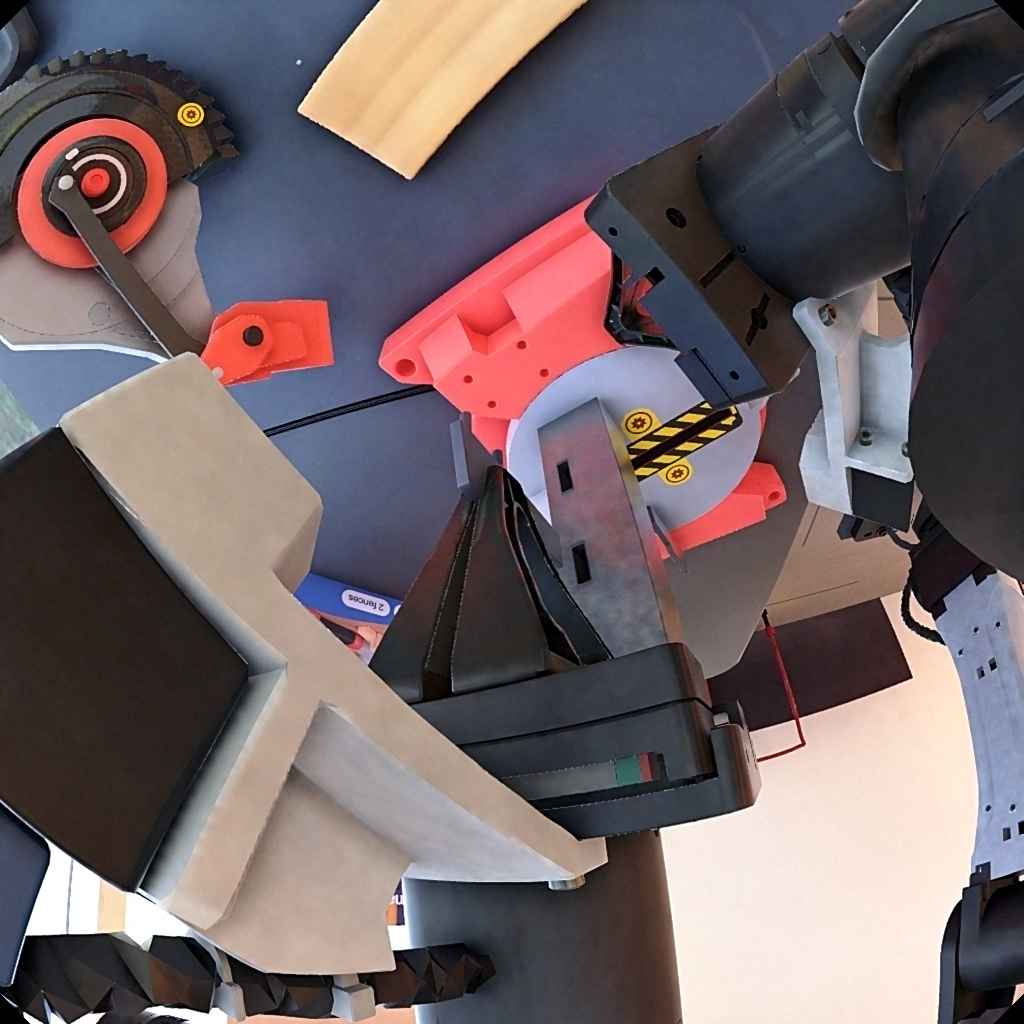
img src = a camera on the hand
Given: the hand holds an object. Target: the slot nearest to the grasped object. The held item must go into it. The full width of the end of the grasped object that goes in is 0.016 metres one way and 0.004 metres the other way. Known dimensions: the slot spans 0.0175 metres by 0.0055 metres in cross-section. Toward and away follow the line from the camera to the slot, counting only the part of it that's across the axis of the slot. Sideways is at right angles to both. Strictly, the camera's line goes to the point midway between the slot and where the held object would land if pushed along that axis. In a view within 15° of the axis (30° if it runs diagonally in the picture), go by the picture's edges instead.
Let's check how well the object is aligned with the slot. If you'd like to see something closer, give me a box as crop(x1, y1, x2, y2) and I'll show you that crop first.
crop(520, 520, 620, 620)
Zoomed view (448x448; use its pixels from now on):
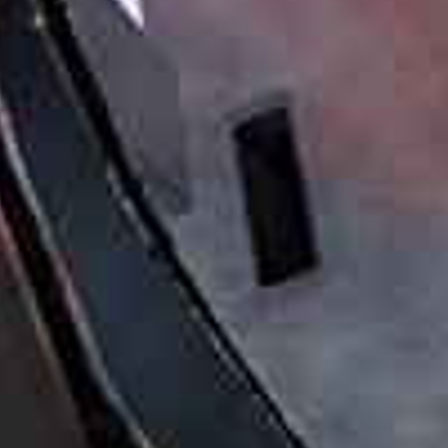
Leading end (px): (166, 146)
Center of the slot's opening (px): (273, 194)
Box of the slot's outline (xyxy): [232, 102, 317, 291]
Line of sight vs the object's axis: 39.2°
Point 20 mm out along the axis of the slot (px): (157, 81)
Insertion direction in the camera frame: [0.56, 0.52, 0.64]
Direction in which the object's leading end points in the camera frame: [0.49, 0.53, 0.69]
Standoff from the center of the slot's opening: 11.6 mm
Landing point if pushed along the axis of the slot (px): (233, 209)
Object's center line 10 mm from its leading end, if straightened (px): (103, 88)
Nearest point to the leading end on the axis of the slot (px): (208, 131)
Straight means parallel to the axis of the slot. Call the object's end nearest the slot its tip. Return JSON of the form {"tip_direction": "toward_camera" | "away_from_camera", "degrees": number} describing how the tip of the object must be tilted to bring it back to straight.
{"tip_direction": "toward_camera", "degrees": 3.9}
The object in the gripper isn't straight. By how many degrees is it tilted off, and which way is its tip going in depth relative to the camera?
3.9°, tip away from the camera
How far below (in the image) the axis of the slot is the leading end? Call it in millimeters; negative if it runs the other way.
3.3
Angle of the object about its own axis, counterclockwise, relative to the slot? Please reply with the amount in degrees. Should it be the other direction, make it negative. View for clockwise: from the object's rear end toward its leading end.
-1.0
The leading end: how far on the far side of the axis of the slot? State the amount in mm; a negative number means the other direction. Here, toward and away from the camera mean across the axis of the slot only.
2.2
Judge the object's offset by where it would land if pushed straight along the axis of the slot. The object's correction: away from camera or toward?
Toward the camera.
